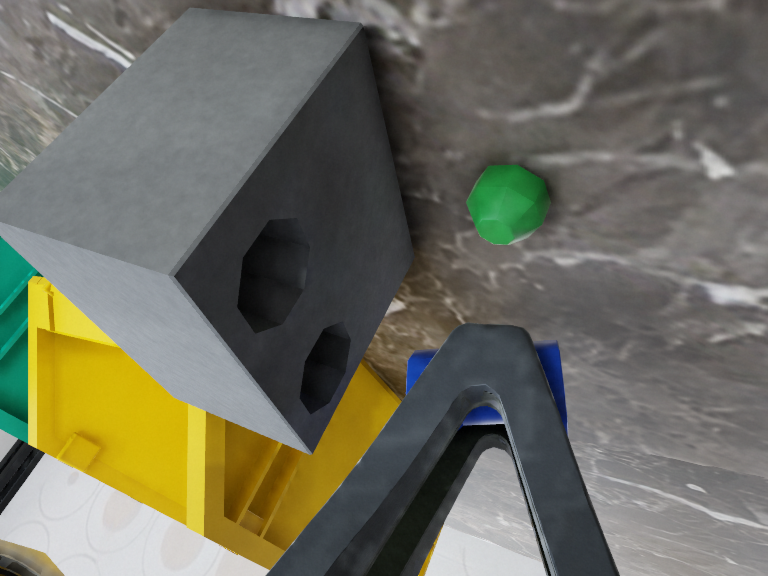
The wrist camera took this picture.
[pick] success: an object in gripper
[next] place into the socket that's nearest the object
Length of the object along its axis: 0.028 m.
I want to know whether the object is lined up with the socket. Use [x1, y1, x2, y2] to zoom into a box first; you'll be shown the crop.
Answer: [170, 106, 640, 576]
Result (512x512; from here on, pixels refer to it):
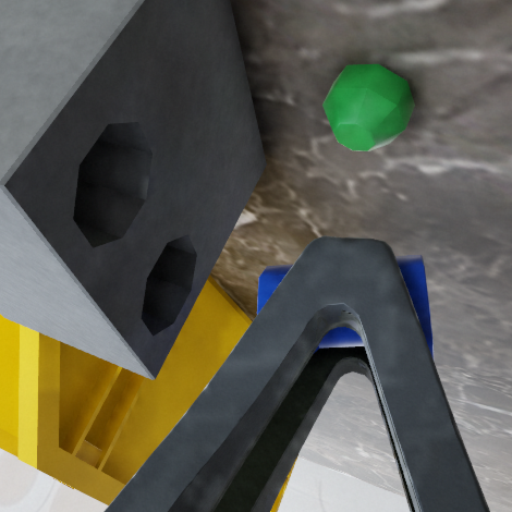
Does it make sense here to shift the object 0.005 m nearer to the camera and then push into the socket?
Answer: No. Tilt the object's tail end 22 degrees toward the bottom of the picture and 3 degrees nearer to the camera, pivoting on its leading end. Then make that move, and guide it straight in.
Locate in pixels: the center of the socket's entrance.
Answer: [170, 284]
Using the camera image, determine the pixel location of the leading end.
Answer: [267, 316]
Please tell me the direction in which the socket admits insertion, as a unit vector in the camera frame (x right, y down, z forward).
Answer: [-0.89, -0.25, 0.38]
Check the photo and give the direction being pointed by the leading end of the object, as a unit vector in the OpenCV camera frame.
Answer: [-0.96, 0.10, 0.25]
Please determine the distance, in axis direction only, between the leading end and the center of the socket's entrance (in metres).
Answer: 0.018 m
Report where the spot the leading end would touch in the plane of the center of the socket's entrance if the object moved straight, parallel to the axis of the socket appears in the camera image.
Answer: [182, 286]
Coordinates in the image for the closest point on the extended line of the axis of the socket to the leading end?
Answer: [259, 315]
